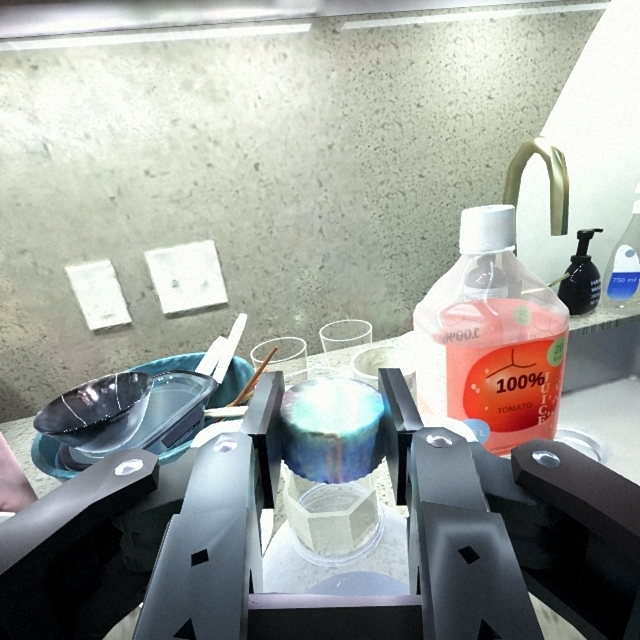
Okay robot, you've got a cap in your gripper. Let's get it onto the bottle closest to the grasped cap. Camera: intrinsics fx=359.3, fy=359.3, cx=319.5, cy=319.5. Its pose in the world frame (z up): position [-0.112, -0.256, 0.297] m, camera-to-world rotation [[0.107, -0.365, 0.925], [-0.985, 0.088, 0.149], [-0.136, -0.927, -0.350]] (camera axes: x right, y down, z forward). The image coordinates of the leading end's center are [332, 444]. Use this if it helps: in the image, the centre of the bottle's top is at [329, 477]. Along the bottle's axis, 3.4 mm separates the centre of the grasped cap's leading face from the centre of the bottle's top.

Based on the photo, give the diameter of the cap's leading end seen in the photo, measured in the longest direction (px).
106 px
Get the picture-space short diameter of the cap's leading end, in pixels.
70 px
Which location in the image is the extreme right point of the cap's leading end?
[384, 440]
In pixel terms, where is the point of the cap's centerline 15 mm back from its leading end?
[331, 403]
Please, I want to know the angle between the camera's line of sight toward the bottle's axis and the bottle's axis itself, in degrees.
46 degrees
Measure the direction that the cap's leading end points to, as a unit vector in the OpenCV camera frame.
[0.03, 0.95, 0.32]
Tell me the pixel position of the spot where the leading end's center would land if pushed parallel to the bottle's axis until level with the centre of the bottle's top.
[333, 453]
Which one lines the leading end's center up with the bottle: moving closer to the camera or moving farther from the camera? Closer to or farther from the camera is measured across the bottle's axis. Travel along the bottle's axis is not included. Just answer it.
Closer
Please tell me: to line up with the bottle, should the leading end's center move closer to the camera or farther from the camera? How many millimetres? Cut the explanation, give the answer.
Closer, 10 mm
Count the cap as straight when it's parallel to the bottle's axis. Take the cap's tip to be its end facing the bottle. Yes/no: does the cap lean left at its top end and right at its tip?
no
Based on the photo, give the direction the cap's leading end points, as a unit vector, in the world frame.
[-0.04, 0.10, -0.99]
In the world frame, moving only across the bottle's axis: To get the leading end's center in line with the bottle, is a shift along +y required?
Yes
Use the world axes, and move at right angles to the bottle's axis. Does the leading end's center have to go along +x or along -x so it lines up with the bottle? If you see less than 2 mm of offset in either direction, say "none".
-x
